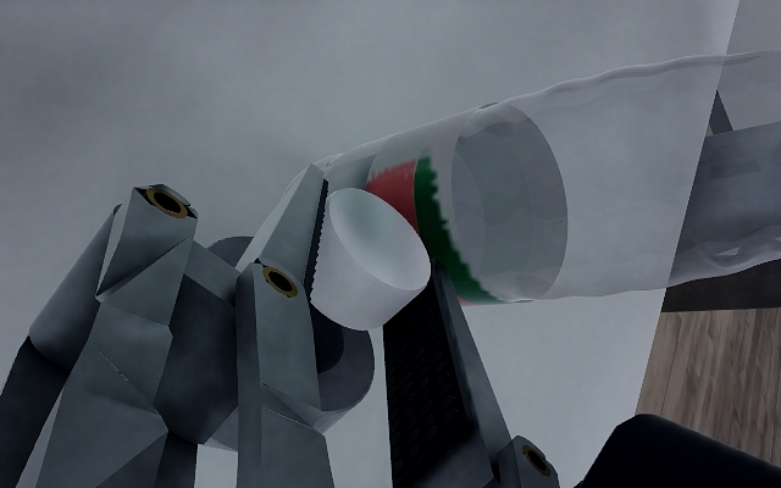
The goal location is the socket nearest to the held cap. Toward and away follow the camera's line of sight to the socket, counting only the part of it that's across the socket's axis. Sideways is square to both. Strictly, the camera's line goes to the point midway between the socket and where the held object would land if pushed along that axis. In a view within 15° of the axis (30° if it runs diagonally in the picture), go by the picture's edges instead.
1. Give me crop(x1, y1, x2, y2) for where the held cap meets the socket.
crop(180, 230, 420, 470)
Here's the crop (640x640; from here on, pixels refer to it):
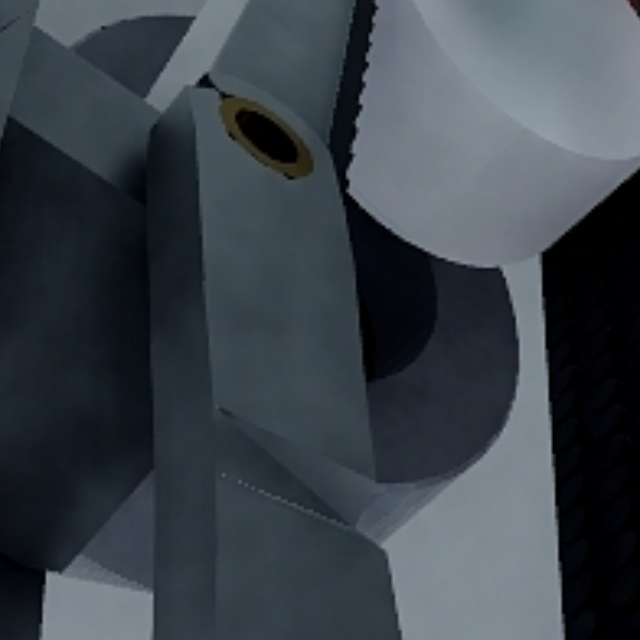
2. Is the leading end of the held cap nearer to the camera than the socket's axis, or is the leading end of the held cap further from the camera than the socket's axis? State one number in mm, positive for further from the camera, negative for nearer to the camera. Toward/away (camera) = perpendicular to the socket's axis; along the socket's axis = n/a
-2.0
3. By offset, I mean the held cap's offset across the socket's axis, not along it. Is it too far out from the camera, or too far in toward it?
Too far in toward the camera, 2.0 mm.
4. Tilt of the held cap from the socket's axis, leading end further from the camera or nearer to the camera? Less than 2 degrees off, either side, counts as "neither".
further
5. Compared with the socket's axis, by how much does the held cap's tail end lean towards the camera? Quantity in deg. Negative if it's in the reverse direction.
3
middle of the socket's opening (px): (297, 232)
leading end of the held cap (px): (422, 131)
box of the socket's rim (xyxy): [143, 95, 436, 381]
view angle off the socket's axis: 53 degrees
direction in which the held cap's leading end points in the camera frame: [-0.63, 0.60, 0.49]
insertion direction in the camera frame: [-0.63, 0.63, 0.45]
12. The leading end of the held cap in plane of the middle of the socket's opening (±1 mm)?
no
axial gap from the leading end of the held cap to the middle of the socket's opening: 20.9 mm
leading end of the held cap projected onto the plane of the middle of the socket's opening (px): (303, 254)
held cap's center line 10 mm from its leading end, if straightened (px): (485, 68)
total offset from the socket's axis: 2.9 mm
